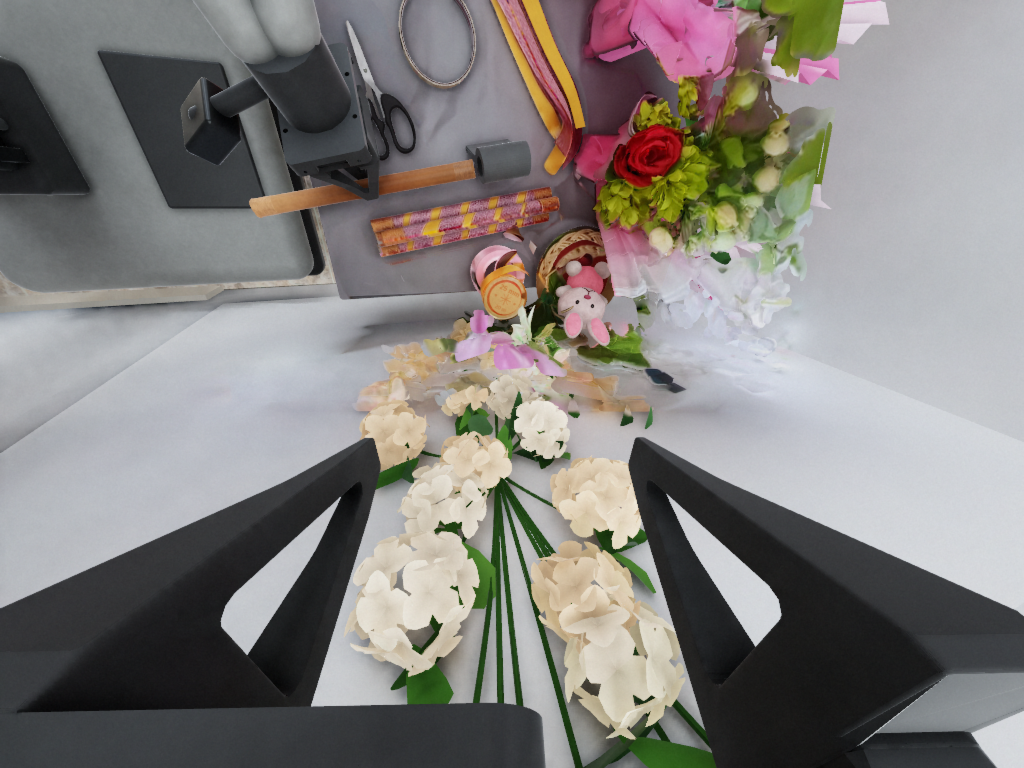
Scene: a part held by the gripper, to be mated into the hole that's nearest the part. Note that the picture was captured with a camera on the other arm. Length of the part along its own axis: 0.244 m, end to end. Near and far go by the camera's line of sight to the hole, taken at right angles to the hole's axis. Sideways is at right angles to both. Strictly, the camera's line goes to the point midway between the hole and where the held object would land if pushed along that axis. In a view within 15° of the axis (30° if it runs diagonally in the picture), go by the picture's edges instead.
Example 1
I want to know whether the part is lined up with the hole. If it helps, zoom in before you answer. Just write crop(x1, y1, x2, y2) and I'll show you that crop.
crop(420, 120, 520, 220)
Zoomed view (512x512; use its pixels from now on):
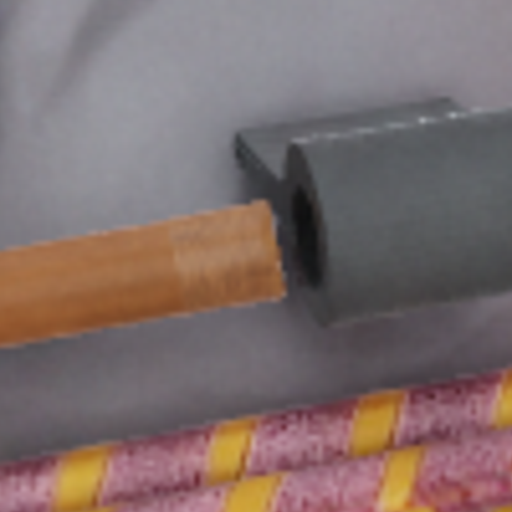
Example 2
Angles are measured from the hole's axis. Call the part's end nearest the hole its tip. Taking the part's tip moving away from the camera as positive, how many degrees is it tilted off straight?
-9°
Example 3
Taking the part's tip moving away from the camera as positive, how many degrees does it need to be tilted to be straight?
9°
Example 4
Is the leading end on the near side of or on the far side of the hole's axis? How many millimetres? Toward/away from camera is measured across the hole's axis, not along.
Unclear from this view: probably between 12.0 mm to the near side and 8.0 mm to the far side. A closer look or another angle would help.
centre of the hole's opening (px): (306, 237)
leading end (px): (277, 249)
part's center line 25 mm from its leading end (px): (166, 269)
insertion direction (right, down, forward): [0.94, -0.29, 0.18]
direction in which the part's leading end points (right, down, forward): [0.98, -0.22, 0.05]
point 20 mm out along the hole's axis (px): (221, 252)
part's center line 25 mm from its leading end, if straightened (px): (167, 268)
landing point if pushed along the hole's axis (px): (315, 242)
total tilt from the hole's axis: 9°
